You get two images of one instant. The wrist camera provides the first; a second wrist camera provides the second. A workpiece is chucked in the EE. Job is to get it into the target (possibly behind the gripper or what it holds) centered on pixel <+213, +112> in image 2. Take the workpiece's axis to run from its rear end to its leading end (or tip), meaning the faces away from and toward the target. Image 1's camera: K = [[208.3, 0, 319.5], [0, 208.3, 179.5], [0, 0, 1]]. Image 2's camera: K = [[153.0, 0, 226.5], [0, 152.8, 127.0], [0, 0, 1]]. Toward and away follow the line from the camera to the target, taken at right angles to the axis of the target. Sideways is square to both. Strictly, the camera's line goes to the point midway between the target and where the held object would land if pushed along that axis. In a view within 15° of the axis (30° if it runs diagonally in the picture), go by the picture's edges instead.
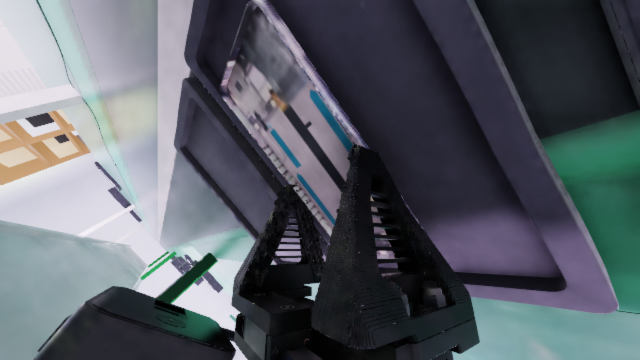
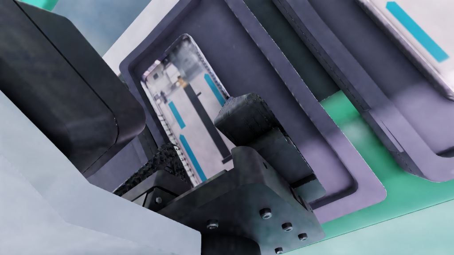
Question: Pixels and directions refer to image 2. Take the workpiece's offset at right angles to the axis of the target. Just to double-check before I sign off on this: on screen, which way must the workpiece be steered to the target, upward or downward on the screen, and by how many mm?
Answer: Upward, 11.2 mm
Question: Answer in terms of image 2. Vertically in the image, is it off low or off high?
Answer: Low
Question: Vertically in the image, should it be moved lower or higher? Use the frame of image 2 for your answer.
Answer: Higher
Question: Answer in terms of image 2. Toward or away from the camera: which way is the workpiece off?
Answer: Away from the camera
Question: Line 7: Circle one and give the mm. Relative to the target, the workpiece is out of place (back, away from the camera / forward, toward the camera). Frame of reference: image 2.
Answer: Back, away from the camera, 10.1 mm
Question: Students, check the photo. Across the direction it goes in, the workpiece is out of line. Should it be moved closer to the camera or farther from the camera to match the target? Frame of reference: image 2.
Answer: Closer
